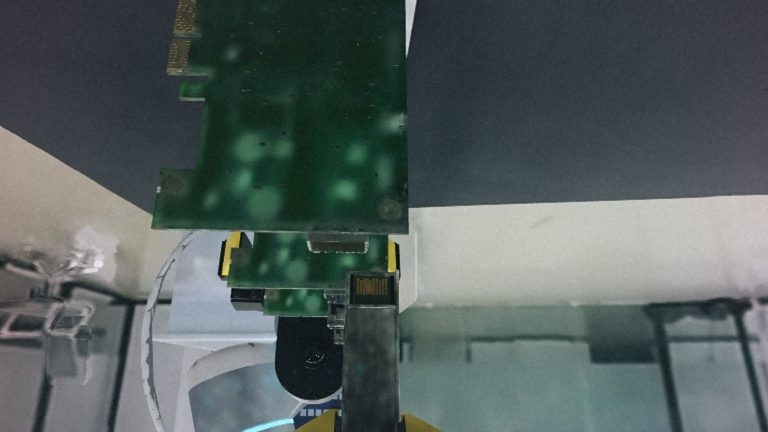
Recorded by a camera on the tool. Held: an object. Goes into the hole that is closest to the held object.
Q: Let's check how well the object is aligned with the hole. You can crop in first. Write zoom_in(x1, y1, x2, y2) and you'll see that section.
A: zoom_in(230, 172, 490, 432)
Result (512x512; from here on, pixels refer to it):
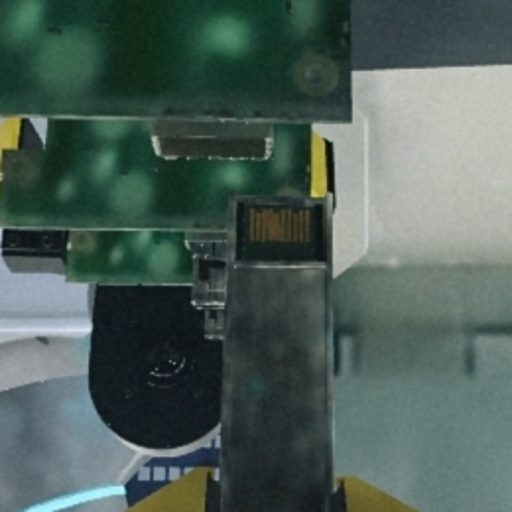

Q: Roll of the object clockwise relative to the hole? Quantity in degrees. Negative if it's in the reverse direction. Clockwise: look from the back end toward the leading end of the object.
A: 2

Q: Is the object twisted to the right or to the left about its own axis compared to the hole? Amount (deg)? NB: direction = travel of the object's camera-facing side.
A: Right, 2 degrees

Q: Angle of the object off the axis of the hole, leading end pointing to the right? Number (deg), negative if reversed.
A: 0

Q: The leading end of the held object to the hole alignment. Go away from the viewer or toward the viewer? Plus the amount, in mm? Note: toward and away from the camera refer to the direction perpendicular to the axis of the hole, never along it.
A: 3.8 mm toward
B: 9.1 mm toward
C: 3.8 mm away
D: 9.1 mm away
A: A

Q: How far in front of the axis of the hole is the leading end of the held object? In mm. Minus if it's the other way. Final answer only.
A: -3.8

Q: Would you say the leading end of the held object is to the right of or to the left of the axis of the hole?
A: Right

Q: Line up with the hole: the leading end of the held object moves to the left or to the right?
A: Left
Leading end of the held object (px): (279, 193)
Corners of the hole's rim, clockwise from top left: (156, 136), (267, 138), (265, 158), (162, 156)
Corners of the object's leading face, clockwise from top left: (228, 184), (333, 187), (326, 201), (227, 199)
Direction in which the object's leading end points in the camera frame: [0.00, -0.94, 0.34]
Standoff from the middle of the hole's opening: 5.1 mm
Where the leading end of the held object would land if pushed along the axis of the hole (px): (279, 156)
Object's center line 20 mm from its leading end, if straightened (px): (277, 347)
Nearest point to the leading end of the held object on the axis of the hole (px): (211, 185)
